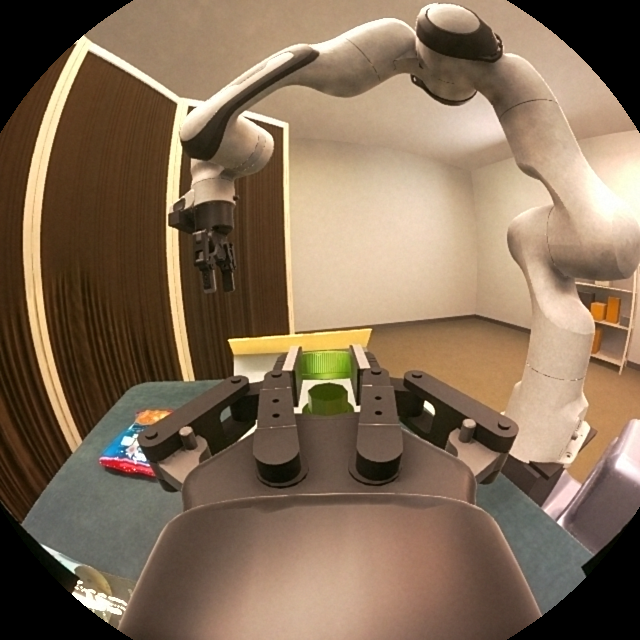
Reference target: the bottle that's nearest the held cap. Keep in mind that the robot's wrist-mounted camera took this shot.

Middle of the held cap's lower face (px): [326, 379]
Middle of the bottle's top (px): [327, 391]
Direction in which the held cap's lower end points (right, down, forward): [0.03, 0.97, -0.24]
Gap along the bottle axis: 8 mm
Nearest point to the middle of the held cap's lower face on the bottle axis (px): [327, 379]
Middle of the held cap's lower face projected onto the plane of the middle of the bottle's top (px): [326, 391]
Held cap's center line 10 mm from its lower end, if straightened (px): [326, 364]

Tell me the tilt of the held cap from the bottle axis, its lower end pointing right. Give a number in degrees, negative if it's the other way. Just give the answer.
0.4

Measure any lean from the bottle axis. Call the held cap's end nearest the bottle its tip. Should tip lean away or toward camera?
away

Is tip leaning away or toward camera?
toward

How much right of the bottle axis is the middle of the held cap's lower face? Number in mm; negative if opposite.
0
